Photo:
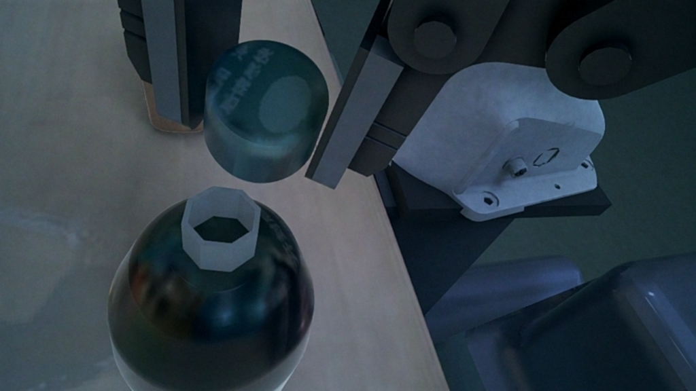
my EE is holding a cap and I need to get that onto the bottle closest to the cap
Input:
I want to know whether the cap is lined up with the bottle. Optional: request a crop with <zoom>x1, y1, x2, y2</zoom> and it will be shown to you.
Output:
<zoom>50, 0, 350, 300</zoom>
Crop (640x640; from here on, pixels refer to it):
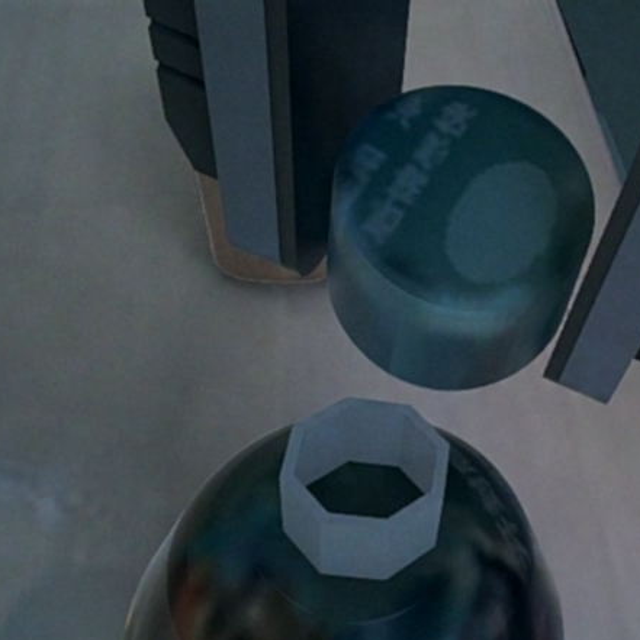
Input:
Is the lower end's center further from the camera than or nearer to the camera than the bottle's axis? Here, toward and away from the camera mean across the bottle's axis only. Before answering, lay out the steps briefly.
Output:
Lower end at x=451, y=283, bottle at x=367, y=460
Gap along the axis ≈ 28.1 mm
Pushed straight on, it lands at x=428, y=449
Its miss has a component of 15.7 px further from the camera
Scale that way ≈ 6.75 px/mm
Offset = 15.7 / 6.75 = 2.3 mm
Answer: further
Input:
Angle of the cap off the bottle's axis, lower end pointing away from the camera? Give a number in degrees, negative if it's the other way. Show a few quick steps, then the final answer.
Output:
If it were straight, the cap would be seen about 46° from end-on
It's seen about 31° from end-on
Its top leans 46 - 31 = 15° nearer to the camera, so its lower end points further from the camera
Answer: 15
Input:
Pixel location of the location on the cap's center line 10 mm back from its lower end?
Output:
x=462, y=226
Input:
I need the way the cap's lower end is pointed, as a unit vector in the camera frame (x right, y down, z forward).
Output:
[-0.27, 0.39, 0.88]
